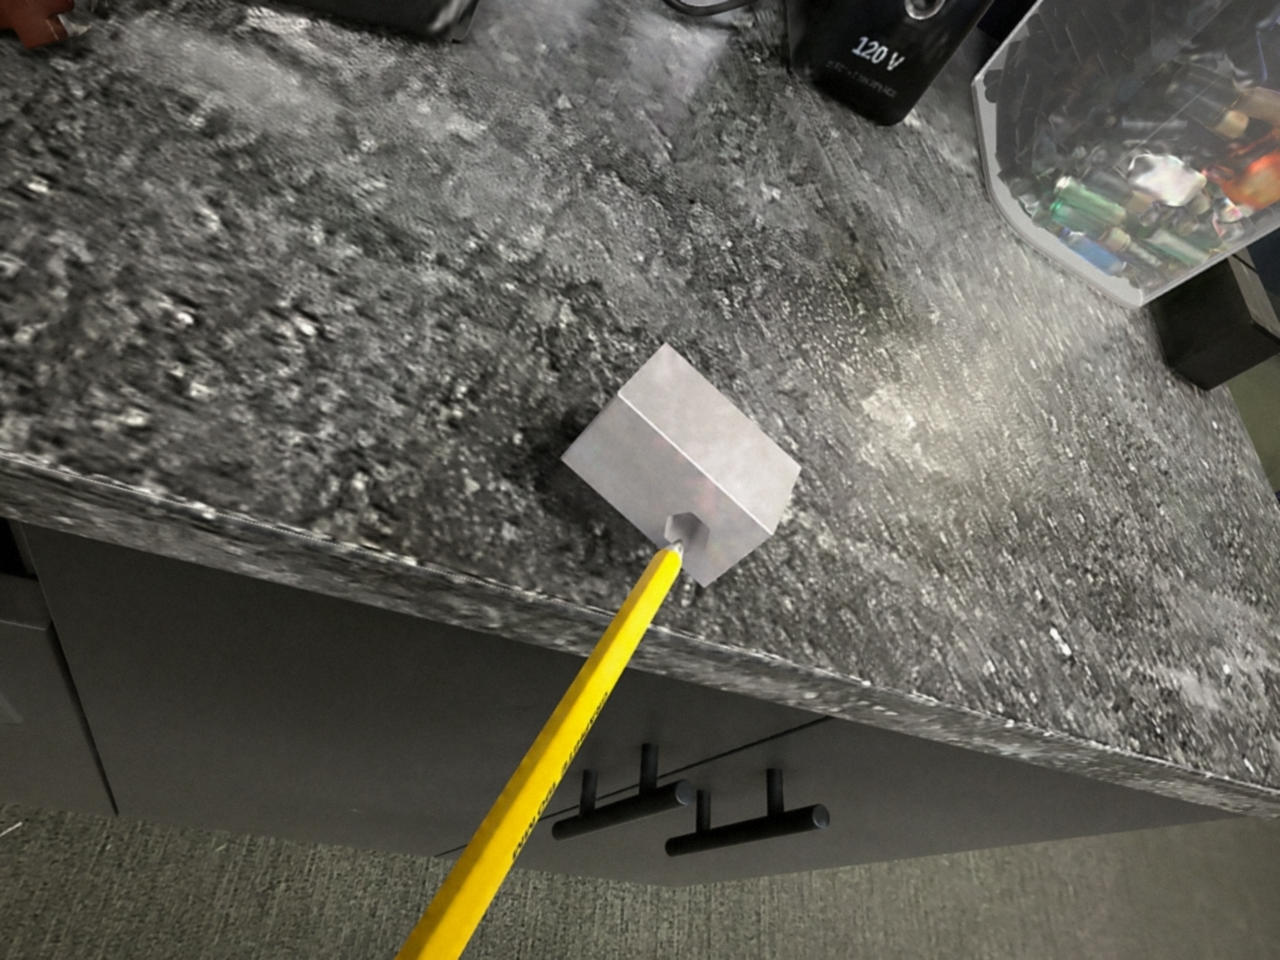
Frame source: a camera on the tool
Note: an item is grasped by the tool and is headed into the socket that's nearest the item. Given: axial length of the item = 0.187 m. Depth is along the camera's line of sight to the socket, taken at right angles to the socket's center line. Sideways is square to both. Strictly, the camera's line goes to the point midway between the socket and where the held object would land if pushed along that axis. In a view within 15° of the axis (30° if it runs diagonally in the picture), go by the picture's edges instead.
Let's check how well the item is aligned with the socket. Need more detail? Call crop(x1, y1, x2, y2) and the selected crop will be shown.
crop(610, 470, 750, 610)
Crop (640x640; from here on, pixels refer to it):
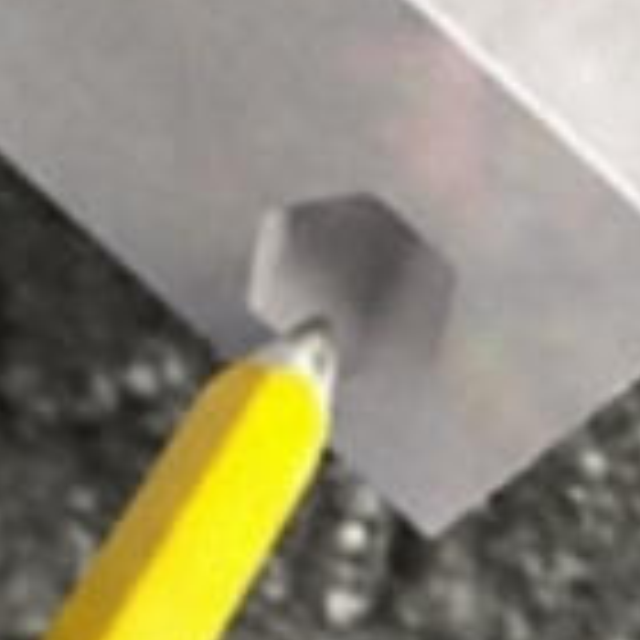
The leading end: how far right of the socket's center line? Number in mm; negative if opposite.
-0.3
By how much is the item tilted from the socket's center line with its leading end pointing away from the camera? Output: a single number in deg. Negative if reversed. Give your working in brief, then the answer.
If it were straight, the item would be seen about 39° from end-on
It's seen about 34° from end-on
Its rear end leans 39 - 34 = 5° toward the camera, so its leading end points away from the camera
=> 5
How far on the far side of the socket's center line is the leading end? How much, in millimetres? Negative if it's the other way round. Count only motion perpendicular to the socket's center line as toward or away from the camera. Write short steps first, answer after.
Leading end at [321, 326], socket at [351, 287]
Gap along the axis ≈ 2.1 mm
Pushed straight in, it lands at [333, 307]
Its miss has a component of 26.2 px away from the camera
Scale that way ≈ 13.28 px/mm
Offset = 26.2 / 13.28 = 2.0 mm
=> 2.0
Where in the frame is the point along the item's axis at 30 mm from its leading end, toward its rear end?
[150, 608]
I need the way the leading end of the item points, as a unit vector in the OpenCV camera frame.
[0.34, -0.42, 0.84]
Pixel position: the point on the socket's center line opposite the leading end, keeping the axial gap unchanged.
[340, 306]
